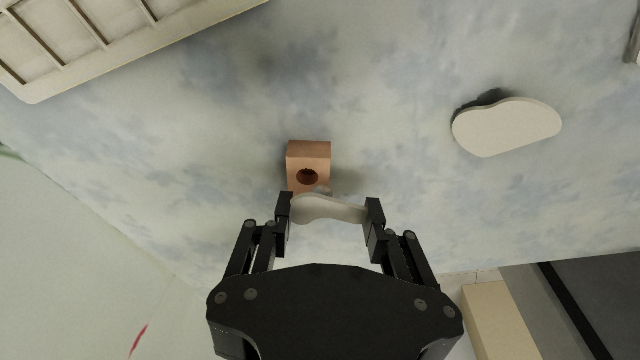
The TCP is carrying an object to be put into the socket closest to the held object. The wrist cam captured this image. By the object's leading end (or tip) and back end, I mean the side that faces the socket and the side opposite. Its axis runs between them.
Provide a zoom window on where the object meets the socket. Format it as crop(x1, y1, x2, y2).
crop(260, 140, 360, 240)
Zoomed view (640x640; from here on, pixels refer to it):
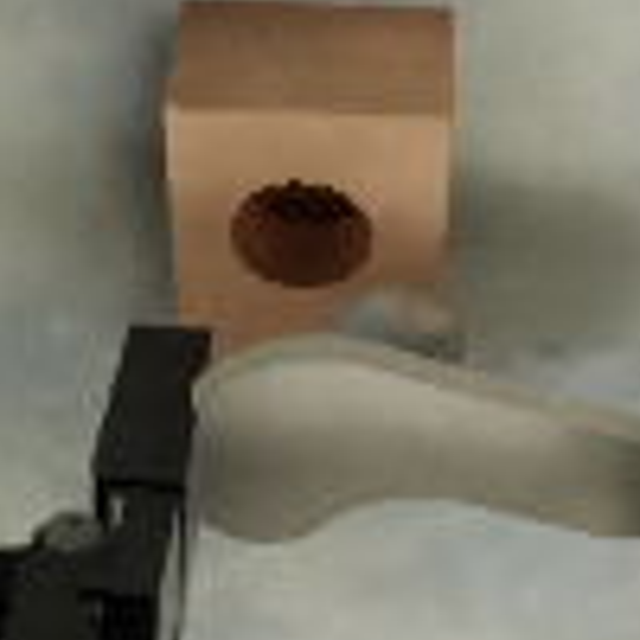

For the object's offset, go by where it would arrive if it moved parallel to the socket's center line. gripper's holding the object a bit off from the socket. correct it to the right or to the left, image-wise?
to the left

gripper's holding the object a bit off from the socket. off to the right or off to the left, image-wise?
to the right

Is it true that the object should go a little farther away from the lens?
Yes

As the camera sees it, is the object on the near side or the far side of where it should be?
the near side

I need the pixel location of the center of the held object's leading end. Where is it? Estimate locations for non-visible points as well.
x=399, y=316

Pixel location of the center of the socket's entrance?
x=301, y=236

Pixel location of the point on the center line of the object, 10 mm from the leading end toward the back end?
x=399, y=399

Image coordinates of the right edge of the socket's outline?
x=373, y=241

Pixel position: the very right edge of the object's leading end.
x=458, y=319

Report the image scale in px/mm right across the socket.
10.3

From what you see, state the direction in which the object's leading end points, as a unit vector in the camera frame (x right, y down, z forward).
[0.01, -0.69, 0.72]

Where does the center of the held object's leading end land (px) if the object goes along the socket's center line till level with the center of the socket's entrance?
x=402, y=226

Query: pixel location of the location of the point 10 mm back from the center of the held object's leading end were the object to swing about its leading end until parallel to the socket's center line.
x=397, y=397
